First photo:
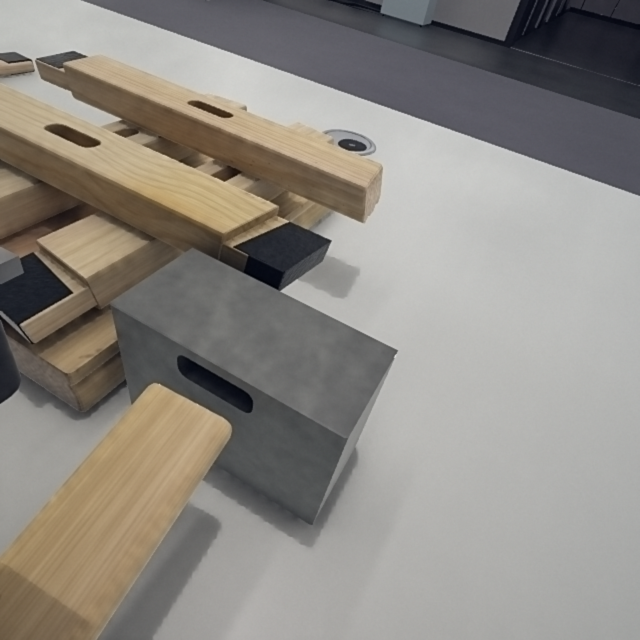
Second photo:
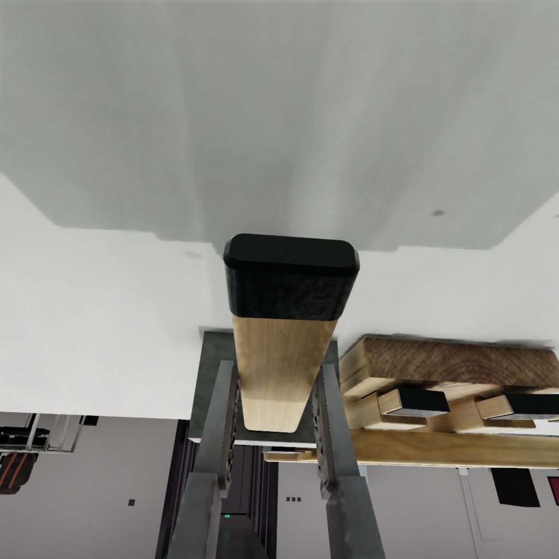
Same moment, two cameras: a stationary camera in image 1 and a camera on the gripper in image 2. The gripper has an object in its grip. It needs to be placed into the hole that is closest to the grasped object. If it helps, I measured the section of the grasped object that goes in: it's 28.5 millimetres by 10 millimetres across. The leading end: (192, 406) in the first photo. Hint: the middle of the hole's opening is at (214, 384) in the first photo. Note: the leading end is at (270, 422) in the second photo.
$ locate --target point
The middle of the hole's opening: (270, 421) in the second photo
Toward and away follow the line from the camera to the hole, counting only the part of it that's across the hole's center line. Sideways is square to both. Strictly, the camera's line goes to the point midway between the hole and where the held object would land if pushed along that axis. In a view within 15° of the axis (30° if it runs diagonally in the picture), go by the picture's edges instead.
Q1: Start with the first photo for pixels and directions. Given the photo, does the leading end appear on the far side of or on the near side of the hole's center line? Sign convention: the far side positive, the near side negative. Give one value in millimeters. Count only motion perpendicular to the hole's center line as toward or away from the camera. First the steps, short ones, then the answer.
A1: Leading end at (192, 406), hole at (214, 384)
Gap along the axis ≈ 11.0 mm
Pushed straight in, it lands at (216, 382)
Its miss has a component of 2.6 px to the near side
Scale that way ≈ 1.57 px/mm
Offset = 2.6 / 1.57 = 1.7 mm
Answer: -1.7
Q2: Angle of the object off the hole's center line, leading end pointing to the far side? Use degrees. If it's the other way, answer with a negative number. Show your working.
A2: If it were straight, the object would be seen about 65° from end-on
It's seen about 71° from end-on
Its tail end leans 71 - 65 = 6° to the far side, so its leading end points to the near side
Answer: -6
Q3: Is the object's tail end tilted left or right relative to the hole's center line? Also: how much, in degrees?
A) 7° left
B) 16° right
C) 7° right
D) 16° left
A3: C
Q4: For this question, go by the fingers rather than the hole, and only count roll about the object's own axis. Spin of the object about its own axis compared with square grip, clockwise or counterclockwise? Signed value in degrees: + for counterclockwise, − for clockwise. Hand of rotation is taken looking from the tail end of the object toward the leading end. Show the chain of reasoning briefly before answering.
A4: Across its leading end, its midline runs from (153, 385) to (233, 428)
Square in the fingers, that would run from (154, 386) to (233, 427)
So it's rolled about 2° clockwise
Answer: -2
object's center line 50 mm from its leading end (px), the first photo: (60, 580)
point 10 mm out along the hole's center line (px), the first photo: (193, 405)
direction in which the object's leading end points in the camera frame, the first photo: [0.43, -0.67, 0.60]
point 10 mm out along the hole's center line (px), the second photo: (272, 419)
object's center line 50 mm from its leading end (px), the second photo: (274, 390)
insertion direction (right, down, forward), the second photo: [-0.12, 0.50, 0.86]
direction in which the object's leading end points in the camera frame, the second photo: [-0.05, 0.61, 0.79]
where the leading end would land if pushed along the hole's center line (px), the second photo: (269, 424)
